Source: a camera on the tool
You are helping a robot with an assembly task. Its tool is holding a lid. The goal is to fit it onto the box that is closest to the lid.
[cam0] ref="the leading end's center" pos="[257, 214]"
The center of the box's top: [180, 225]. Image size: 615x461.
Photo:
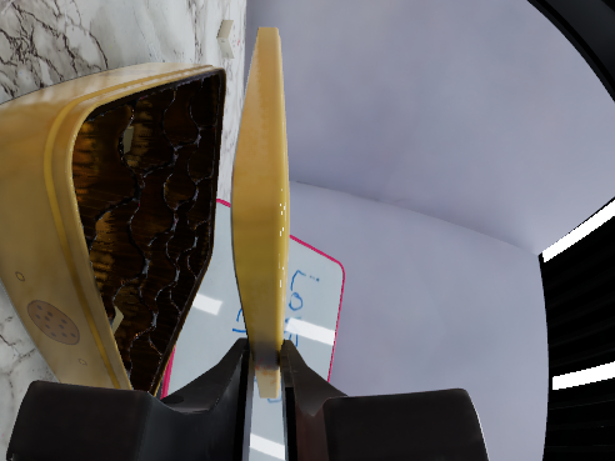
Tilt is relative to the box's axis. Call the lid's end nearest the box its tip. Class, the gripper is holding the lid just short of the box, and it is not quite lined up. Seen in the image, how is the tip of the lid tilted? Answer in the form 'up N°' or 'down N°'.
down 11°

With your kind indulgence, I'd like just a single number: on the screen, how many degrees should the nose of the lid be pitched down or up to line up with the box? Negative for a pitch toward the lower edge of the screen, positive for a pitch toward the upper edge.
+11°

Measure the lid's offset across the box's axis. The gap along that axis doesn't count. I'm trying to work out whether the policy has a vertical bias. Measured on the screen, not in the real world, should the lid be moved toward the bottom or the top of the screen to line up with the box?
Bottom

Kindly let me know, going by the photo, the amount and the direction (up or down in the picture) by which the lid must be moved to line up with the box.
Down, 14.7 mm

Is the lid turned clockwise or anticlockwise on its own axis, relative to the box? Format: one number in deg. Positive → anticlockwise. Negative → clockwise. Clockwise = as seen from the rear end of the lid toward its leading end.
17
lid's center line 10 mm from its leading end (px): [274, 214]
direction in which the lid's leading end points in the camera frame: [-1.00, 0.00, 0.01]
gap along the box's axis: 45.8 mm
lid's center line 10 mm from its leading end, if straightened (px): [274, 217]
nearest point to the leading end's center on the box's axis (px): [252, 238]
